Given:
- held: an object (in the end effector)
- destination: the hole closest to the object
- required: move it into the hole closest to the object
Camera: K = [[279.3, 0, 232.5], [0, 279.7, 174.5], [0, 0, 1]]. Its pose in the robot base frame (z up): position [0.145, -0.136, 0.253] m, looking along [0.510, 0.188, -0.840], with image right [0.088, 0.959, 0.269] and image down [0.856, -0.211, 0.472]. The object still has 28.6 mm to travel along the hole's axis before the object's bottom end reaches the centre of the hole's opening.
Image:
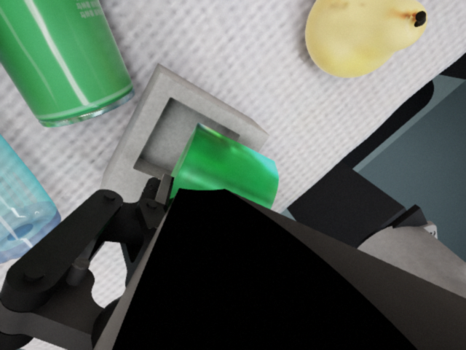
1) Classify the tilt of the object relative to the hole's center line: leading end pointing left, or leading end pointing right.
Right
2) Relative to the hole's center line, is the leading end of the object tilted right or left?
Right
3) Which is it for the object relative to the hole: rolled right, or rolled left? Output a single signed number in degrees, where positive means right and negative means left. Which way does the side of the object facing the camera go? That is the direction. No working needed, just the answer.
-4
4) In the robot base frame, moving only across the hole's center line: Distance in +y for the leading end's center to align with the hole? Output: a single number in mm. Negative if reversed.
-16.4
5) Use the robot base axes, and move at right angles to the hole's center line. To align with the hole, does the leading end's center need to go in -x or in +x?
-x
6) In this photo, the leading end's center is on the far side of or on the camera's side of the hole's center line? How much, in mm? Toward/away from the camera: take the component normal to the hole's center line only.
Far side, 14.4 mm
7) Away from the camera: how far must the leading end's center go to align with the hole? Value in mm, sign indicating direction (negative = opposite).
-14.4
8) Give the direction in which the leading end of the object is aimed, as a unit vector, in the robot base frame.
[0.00, 0.24, -0.97]
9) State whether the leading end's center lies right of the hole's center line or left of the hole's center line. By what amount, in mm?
Right, 13.9 mm
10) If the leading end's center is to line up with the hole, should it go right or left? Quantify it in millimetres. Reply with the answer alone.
Left, 13.9 mm
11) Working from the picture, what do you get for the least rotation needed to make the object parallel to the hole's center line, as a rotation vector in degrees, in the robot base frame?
[-14, 0, 0]
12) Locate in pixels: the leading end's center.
(217, 176)
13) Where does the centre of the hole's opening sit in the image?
(187, 151)
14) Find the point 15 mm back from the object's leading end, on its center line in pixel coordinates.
(217, 187)
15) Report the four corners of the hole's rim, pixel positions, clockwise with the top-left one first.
(170, 96), (240, 135), (202, 195), (132, 168)
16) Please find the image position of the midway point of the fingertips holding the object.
(211, 209)
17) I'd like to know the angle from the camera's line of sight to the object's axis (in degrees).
31°
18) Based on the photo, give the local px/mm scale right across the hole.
1.3
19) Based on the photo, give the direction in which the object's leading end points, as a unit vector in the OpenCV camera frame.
[-0.03, -0.51, 0.86]
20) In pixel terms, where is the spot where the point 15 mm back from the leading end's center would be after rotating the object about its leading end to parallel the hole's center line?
(222, 186)
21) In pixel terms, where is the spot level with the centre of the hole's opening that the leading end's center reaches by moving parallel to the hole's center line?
(209, 159)
